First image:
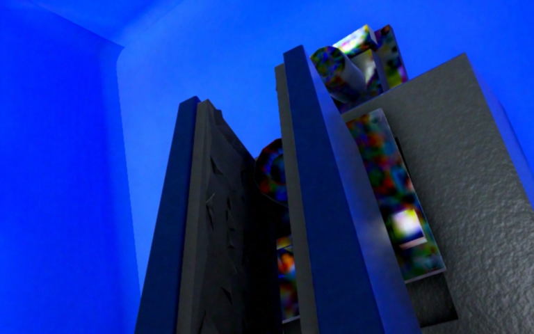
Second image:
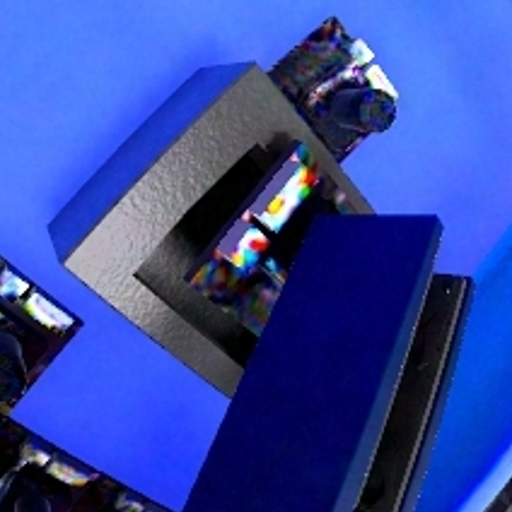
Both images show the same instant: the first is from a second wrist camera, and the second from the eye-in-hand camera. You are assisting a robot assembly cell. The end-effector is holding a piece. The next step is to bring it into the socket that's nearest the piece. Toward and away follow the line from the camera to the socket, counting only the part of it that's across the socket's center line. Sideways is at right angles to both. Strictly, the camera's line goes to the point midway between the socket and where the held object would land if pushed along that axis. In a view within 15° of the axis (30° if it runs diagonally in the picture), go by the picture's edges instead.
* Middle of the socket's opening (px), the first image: [341, 250]
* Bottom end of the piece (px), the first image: [331, 216]
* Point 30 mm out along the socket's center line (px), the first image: [264, 235]
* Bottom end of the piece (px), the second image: [286, 254]
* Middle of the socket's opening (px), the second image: [251, 263]
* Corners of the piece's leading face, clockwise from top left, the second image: [294, 138], [370, 235], [280, 353], [182, 278]
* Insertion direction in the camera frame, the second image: [-0.49, -0.28, 0.83]
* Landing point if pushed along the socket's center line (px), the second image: [276, 248]
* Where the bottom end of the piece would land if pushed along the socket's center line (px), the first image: [342, 219]
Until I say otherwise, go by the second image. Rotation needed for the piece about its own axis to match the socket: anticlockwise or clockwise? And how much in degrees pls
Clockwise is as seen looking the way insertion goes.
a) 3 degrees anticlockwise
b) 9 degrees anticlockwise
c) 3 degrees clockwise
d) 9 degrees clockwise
c
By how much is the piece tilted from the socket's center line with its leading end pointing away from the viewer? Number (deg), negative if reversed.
-12
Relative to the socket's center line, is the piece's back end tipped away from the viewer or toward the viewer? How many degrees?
12 degrees away
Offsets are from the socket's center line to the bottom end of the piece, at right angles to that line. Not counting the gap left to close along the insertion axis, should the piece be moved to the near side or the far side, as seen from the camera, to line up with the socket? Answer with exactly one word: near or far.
near
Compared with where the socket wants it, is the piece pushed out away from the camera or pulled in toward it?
Pushed out
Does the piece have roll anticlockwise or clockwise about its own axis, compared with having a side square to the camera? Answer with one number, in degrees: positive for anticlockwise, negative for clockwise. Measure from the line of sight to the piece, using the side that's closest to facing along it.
-11
